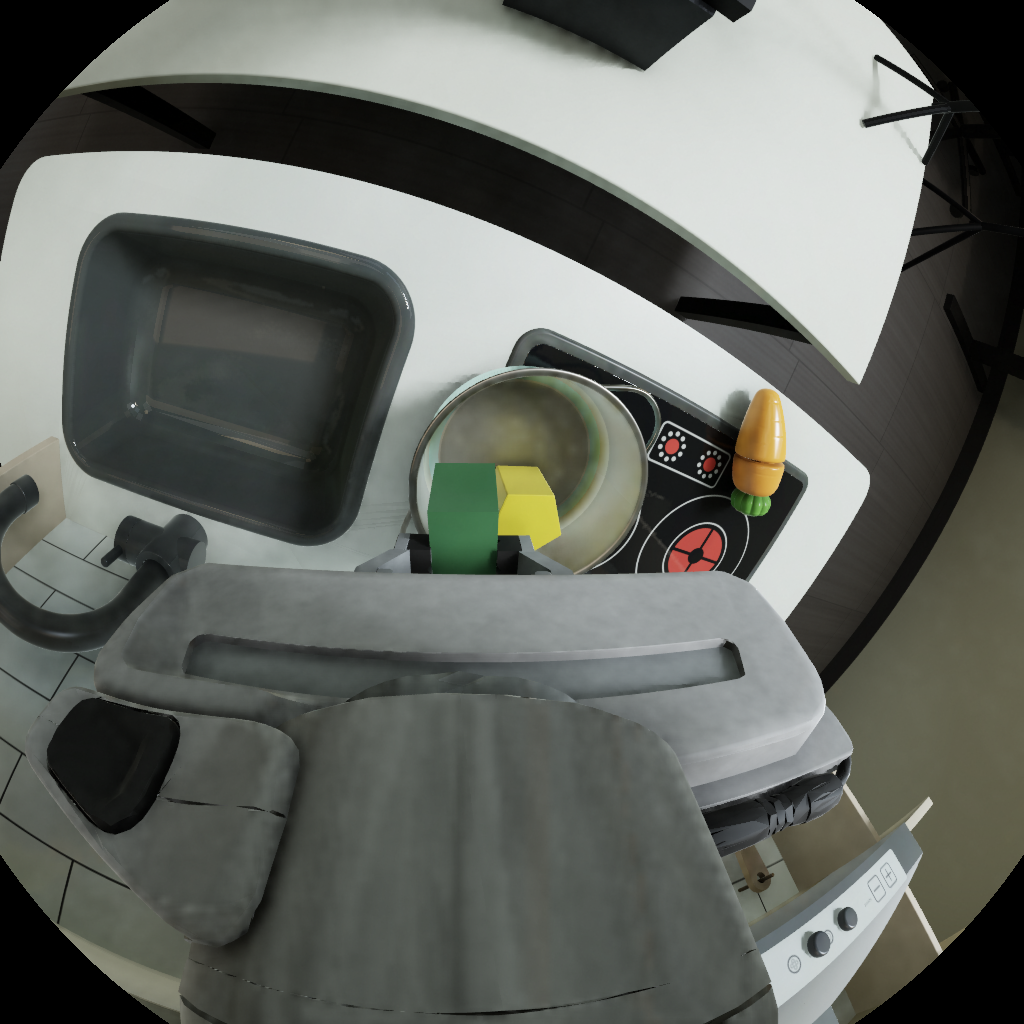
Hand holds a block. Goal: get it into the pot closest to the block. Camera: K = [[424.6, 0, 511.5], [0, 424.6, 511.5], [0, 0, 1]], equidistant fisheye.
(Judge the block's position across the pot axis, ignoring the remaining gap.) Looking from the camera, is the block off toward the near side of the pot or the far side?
Near side
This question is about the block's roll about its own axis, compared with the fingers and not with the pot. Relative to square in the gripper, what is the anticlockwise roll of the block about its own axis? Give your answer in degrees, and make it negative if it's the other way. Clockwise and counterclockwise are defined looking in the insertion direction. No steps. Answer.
1
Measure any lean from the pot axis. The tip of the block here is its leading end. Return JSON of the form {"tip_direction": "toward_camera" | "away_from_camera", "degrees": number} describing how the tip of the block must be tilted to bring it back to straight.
{"tip_direction": "away_from_camera", "degrees": 5}
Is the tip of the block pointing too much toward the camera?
Yes
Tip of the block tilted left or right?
Right
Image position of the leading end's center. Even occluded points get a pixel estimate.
[465, 498]
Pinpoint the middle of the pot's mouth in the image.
[534, 493]
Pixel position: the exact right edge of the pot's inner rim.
[642, 458]
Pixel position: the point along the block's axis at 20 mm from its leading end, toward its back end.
[464, 524]
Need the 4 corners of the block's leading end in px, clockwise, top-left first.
[435, 462], [494, 463], [492, 530], [438, 530]
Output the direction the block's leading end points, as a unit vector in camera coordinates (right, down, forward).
[-0.07, -0.57, 0.82]
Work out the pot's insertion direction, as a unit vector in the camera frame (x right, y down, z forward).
[-0.17, -0.47, 0.87]
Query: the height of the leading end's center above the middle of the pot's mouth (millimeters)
4.4
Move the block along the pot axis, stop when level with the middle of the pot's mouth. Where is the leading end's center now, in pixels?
[464, 494]
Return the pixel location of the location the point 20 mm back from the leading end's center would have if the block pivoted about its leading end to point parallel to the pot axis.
[468, 519]
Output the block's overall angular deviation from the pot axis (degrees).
8
